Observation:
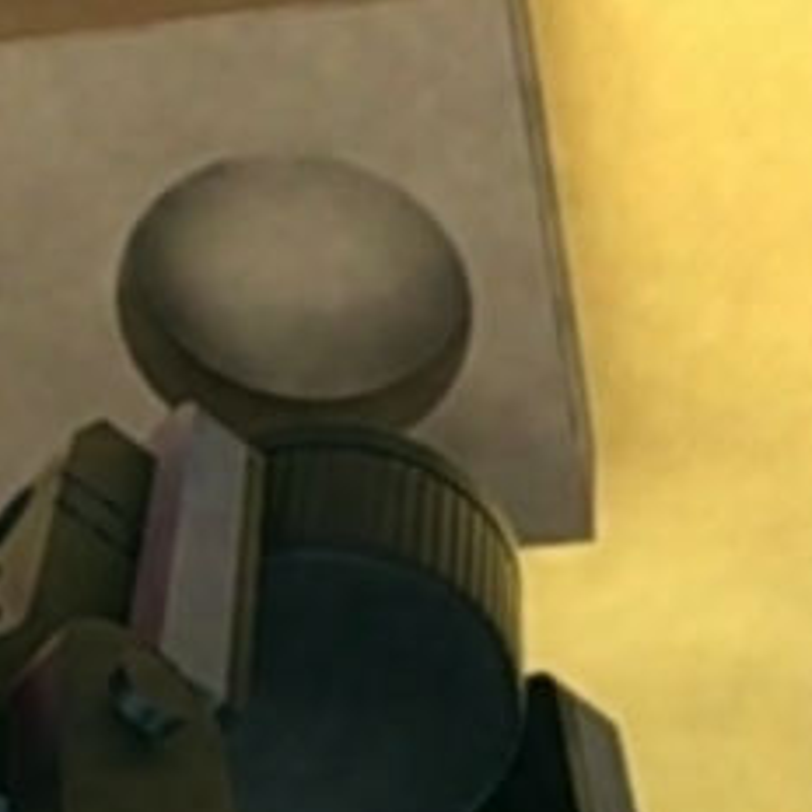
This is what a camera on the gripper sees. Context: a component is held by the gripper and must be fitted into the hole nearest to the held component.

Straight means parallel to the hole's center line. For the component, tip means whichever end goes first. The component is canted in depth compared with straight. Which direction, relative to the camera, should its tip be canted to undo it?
Toward the camera

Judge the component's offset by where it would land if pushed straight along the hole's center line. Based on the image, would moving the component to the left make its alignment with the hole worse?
No

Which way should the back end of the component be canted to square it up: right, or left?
It should be canted left.

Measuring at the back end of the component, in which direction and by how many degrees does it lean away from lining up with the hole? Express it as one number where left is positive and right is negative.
-2°

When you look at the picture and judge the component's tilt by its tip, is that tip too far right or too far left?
The tip is too far left.

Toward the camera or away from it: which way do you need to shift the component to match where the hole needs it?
Toward

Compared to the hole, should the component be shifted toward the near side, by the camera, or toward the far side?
Toward the near side, 6.4 mm.
